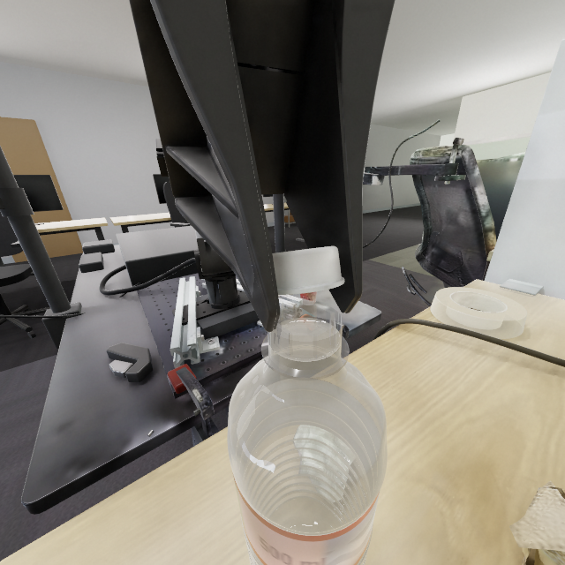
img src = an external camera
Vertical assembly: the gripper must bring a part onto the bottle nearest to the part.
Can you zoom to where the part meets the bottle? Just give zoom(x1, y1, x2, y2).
zoom(240, 250, 370, 380)
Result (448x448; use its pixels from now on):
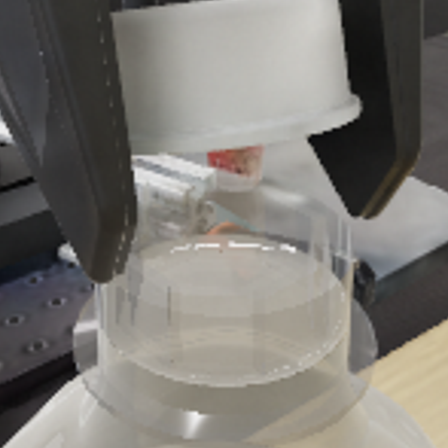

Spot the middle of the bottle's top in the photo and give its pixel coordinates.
(221, 234)

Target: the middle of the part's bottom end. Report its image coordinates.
(213, 125)

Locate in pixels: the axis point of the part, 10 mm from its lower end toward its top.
(201, 25)

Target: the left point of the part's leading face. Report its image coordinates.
(72, 140)

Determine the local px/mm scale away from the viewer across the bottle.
5.4

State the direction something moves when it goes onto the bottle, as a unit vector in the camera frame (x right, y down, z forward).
[0.04, 0.92, 0.38]

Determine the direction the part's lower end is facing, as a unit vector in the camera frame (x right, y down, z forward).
[0.12, 0.98, 0.12]

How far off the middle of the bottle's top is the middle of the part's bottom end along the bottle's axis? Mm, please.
9 mm

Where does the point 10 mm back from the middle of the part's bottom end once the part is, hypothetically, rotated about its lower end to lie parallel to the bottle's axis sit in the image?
(212, 29)

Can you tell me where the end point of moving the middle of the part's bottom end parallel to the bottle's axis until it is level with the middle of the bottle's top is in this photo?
(213, 204)

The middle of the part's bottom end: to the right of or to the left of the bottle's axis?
Left

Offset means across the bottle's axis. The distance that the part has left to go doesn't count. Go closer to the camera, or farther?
Closer.

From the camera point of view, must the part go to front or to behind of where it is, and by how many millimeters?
To front, 6 mm

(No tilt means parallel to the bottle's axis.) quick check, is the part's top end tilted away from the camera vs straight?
yes

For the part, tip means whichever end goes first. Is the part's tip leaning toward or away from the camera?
It's leaning toward the camera.

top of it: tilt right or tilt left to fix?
right

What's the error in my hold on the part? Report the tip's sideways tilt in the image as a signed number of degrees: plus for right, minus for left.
6°
